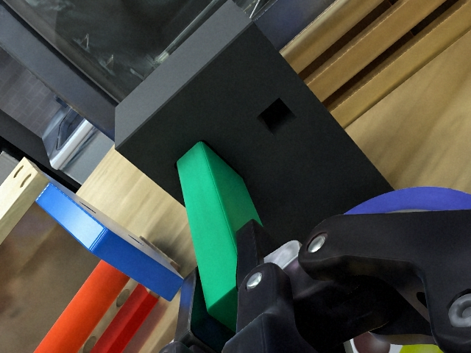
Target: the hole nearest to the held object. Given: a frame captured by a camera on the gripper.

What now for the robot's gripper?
Move the held object 2 mm to the far side. Then push it straight in.
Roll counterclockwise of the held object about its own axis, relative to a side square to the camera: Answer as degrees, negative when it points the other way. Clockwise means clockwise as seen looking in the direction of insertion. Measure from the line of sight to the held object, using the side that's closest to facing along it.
27
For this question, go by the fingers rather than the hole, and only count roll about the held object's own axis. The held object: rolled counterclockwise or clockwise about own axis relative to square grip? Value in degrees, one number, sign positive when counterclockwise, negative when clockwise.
-1
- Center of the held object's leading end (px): (210, 171)
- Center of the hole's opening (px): (211, 174)
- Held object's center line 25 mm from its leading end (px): (220, 201)
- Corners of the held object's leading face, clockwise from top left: (174, 163), (200, 139), (244, 180), (219, 201)
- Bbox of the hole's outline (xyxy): [171, 137, 249, 207]
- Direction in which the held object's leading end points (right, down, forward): [-0.19, -0.47, 0.86]
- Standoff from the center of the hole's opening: 1 mm
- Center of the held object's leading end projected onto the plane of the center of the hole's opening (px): (210, 170)
